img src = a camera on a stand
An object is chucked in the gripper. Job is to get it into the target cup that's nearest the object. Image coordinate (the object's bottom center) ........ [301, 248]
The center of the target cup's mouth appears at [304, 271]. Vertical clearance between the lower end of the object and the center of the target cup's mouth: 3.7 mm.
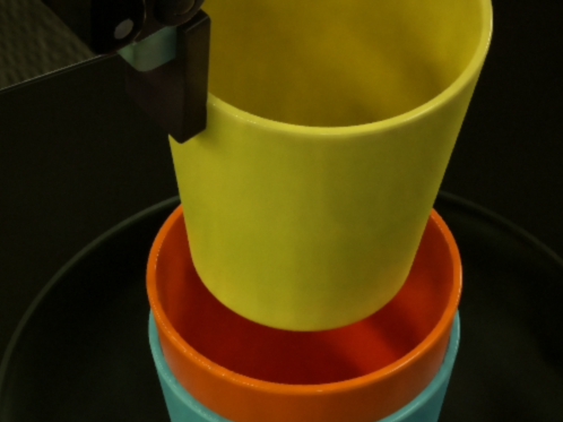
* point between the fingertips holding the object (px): [306, 60]
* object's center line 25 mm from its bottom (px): [306, 180]
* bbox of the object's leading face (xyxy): [190, 166, 411, 335]
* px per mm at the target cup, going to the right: 4.1
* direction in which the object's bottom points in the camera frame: [-0.04, 0.64, 0.76]
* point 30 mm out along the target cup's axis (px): [305, 186]
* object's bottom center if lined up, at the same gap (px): [304, 261]
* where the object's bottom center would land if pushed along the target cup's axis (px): [301, 258]

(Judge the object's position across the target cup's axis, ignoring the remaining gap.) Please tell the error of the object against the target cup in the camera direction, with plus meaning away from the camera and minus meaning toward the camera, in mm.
+4.3 mm

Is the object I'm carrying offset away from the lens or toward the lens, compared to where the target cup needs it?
It's offset away from the lens.

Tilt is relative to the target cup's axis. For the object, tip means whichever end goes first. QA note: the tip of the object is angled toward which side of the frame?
Left

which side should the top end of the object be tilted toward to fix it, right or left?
left

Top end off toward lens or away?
toward

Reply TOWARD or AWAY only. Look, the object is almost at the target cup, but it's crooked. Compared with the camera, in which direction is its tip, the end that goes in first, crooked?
AWAY

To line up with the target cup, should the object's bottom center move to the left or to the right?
right
